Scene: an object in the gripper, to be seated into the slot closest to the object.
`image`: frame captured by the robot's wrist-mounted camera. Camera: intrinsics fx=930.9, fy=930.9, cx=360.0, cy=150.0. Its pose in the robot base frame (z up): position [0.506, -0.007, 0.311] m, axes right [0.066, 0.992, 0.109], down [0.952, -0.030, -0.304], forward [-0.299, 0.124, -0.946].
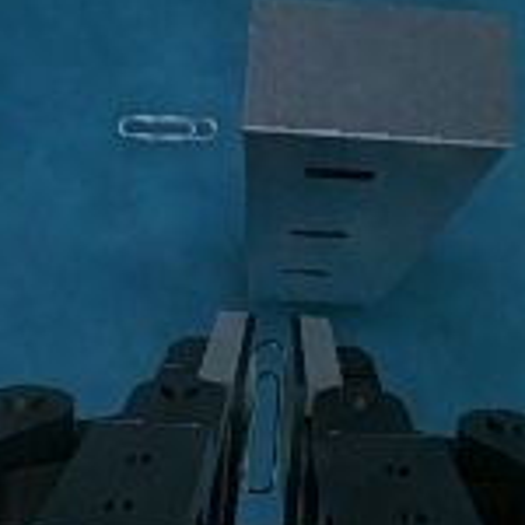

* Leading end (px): (271, 340)
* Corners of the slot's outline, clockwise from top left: (289, 229), (350, 232), (347, 238), (288, 235)
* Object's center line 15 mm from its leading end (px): (265, 420)
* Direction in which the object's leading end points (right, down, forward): [0.01, -0.84, 0.54]
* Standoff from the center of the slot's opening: 20.7 mm
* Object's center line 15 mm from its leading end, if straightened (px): (265, 423)
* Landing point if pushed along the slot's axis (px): (278, 231)
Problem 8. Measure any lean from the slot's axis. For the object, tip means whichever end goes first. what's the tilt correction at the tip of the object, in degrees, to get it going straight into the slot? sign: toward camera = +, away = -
+15°
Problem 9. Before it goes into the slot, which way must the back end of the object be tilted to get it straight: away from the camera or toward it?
The back end must be tilted 15° away from the camera.
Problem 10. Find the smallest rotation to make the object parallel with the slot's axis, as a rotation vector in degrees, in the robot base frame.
[2, 15, 1]
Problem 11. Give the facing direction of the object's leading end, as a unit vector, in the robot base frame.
[-0.96, 0.11, -0.26]
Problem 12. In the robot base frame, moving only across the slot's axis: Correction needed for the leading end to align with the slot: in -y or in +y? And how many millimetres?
8.0 mm +y
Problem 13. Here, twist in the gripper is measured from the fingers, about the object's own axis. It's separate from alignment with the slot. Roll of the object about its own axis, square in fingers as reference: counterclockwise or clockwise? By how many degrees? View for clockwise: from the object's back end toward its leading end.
Hard to tell from this view: probably between 28 deg clockwise and 13 deg counterclockwise. I'd look again from closer, or from another side.
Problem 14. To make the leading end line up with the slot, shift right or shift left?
Right
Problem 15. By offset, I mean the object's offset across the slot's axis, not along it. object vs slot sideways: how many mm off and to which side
8.0 mm, left
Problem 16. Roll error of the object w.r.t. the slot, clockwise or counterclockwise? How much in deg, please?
Hard to tell from this view: somewhere between 30 deg clockwise and 11 deg counterclockwise. A closer look or another angle would help.
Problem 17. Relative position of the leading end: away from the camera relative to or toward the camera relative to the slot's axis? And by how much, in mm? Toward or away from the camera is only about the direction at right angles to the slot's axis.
Can't tell exactly from this view: probably between 7.0 mm toward and 6.0 mm away. I'd look again from closer, or from another side.
